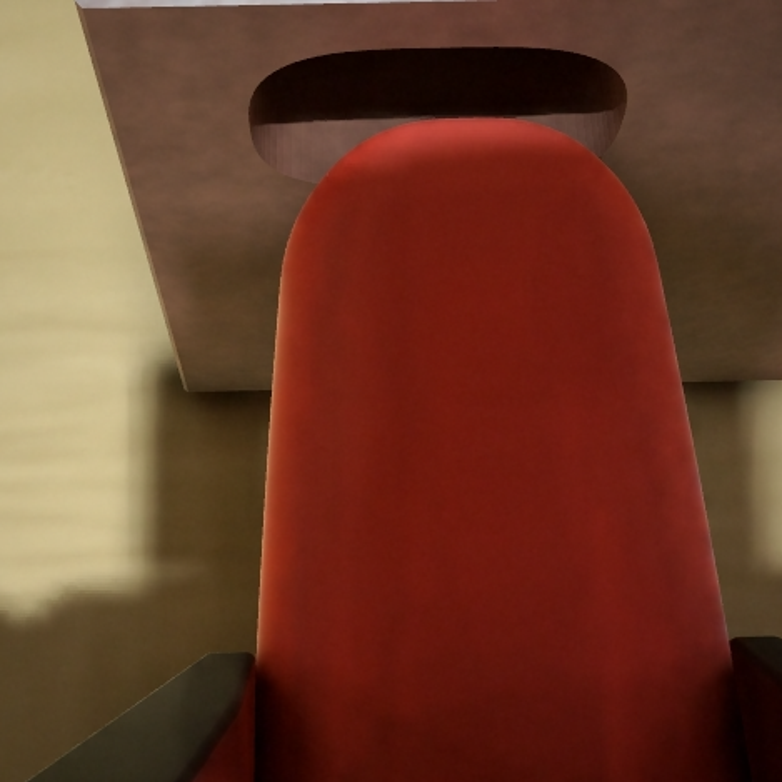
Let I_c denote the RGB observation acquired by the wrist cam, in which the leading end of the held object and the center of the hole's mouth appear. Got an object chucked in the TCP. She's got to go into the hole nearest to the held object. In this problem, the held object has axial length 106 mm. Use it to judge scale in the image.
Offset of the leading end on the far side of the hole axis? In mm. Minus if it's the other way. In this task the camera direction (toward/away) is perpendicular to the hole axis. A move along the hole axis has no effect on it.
-0.4

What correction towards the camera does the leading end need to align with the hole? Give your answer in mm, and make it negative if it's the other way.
-0.4

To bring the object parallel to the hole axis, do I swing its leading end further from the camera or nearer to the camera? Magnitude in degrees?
Further, 8°

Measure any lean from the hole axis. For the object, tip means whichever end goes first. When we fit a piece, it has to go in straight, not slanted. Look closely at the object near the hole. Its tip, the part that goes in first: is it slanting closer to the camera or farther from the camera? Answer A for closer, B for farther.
A

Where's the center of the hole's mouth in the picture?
x=436, y=122

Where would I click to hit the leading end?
x=458, y=142

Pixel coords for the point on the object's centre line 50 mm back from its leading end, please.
x=489, y=668

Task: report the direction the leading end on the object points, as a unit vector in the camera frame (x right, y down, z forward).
[-0.03, -0.95, 0.31]

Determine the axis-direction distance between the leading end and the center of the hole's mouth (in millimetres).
2.9 mm

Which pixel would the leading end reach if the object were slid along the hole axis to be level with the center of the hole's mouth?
x=456, y=118

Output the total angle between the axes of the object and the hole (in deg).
8°
